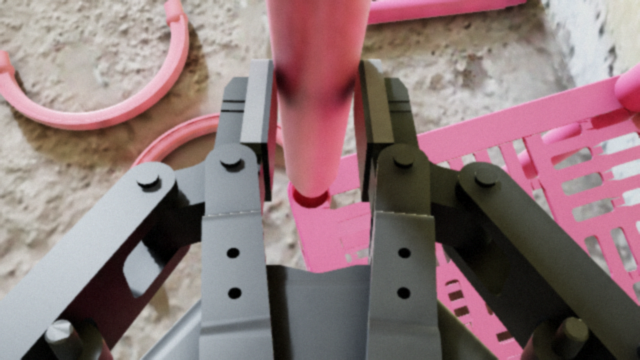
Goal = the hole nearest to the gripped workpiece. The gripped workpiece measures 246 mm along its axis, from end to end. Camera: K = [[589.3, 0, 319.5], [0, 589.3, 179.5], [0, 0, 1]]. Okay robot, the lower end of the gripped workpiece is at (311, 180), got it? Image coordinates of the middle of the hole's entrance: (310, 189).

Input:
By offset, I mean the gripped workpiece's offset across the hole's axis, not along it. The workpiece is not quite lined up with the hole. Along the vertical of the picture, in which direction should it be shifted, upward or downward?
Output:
Upward

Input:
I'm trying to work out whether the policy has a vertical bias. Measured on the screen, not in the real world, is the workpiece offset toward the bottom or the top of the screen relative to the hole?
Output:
Bottom

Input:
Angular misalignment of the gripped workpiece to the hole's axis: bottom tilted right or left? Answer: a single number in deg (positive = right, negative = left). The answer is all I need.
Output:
-1

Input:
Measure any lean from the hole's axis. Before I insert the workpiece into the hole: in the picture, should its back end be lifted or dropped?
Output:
Dropped

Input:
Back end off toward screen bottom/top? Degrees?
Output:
Toward screen top, 2°
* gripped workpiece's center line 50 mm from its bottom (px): (312, 151)
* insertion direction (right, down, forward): [-0.01, 0.22, 0.98]
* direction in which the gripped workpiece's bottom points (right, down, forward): [-0.02, 0.25, 0.97]
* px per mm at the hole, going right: 1.8

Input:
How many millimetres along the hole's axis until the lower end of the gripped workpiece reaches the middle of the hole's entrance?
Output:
Unclear from nearly end-on: about 24 to 58 mm. A look from the side would help.
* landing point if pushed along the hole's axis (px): (311, 192)
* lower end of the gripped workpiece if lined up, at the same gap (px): (310, 177)
